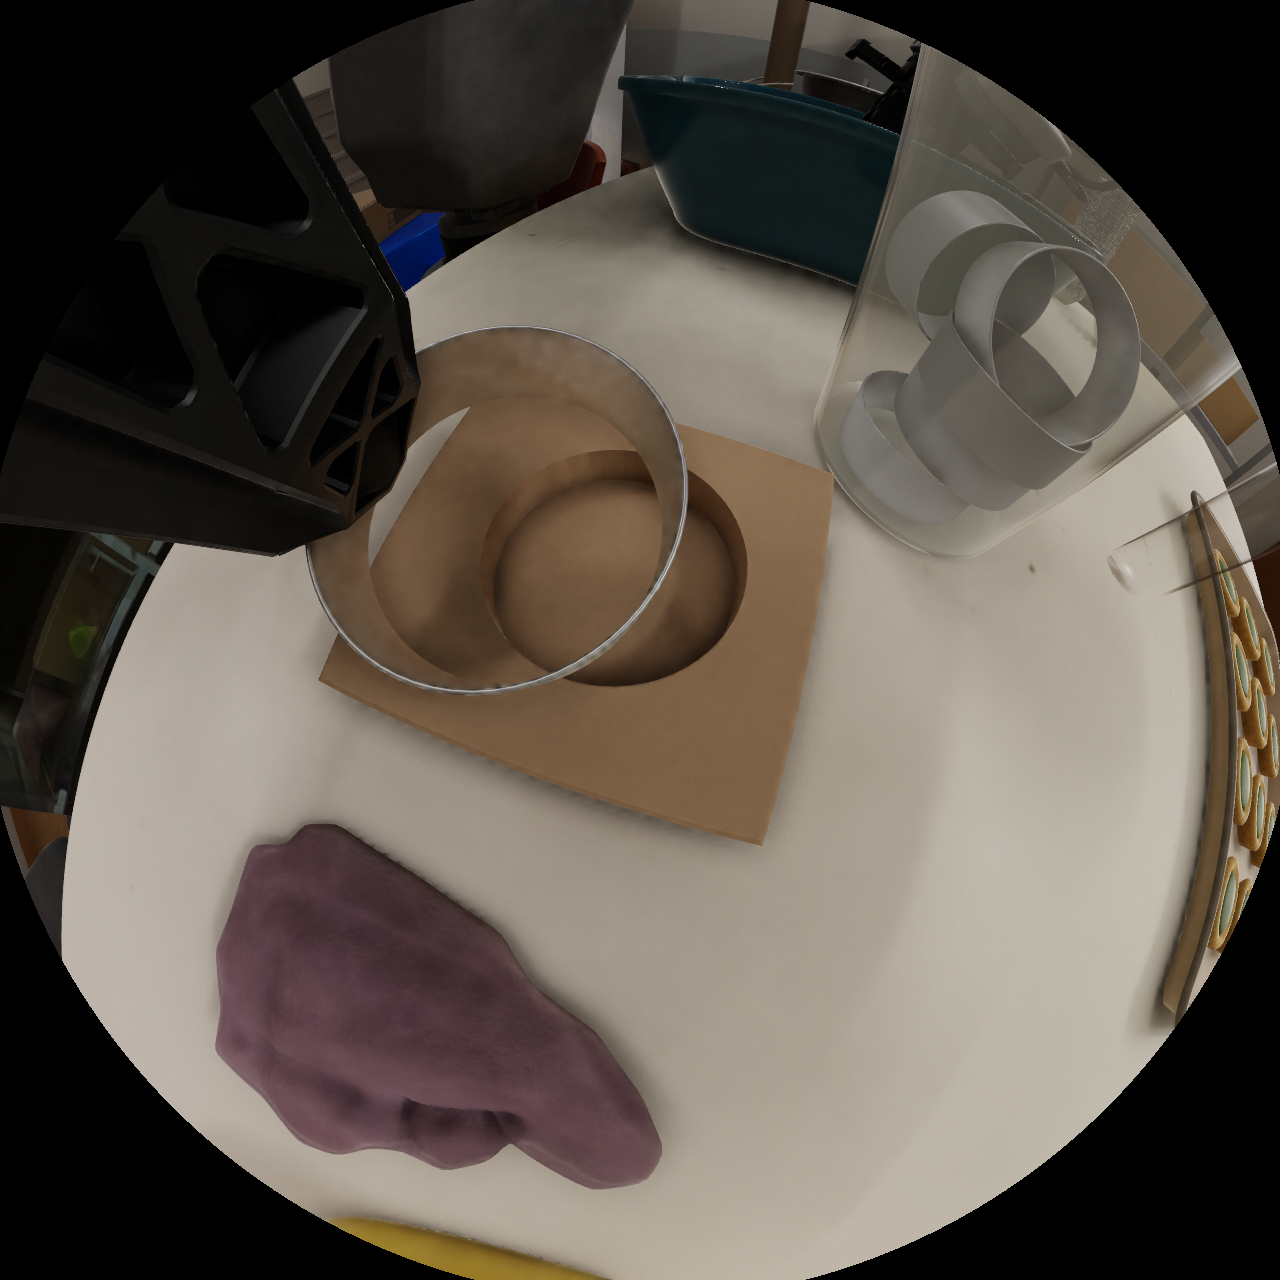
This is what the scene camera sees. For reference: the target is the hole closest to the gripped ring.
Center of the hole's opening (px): [613, 551]
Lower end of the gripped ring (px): [506, 526]
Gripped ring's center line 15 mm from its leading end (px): [482, 488]
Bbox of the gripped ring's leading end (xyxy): [365, 394, 665, 688]
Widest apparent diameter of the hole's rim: 267 px
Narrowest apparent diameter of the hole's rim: 235 px
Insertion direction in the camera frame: [-0.04, 0.31, 0.95]
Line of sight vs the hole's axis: 29°
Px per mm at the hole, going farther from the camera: 4.7
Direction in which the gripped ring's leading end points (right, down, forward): [-0.09, 0.06, 0.99]
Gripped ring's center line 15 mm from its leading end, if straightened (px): [481, 462]
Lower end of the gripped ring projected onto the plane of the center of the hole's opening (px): [527, 577]

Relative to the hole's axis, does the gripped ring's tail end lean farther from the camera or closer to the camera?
Closer

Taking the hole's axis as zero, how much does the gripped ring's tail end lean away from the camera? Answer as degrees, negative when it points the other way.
-15

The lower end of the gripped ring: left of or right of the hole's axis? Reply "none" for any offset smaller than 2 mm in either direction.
Left

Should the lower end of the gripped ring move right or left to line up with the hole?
Right

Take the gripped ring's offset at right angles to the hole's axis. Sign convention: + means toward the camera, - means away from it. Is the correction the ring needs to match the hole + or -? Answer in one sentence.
The correction is -.

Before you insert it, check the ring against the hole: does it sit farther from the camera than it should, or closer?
Closer
